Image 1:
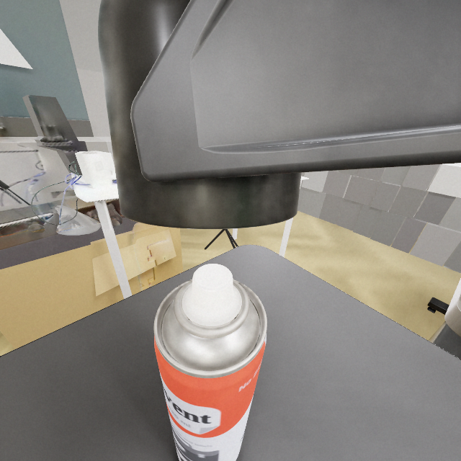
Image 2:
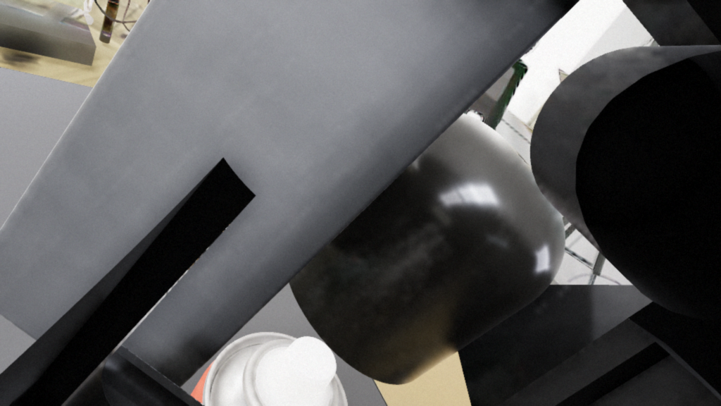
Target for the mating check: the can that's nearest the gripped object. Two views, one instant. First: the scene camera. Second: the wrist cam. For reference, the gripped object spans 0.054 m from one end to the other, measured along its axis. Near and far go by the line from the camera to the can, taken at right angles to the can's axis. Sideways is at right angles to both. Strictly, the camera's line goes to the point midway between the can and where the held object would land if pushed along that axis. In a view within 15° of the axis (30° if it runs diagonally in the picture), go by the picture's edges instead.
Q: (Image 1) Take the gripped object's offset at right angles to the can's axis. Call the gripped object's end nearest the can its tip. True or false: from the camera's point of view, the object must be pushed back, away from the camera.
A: True
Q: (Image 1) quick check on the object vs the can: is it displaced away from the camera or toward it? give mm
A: toward the camera, 1 mm
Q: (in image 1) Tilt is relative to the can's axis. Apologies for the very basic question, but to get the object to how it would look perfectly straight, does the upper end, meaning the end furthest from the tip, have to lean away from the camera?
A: No
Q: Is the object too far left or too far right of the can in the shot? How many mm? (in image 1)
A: Left, 1 mm
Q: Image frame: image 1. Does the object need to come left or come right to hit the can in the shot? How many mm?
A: Right, 1 mm
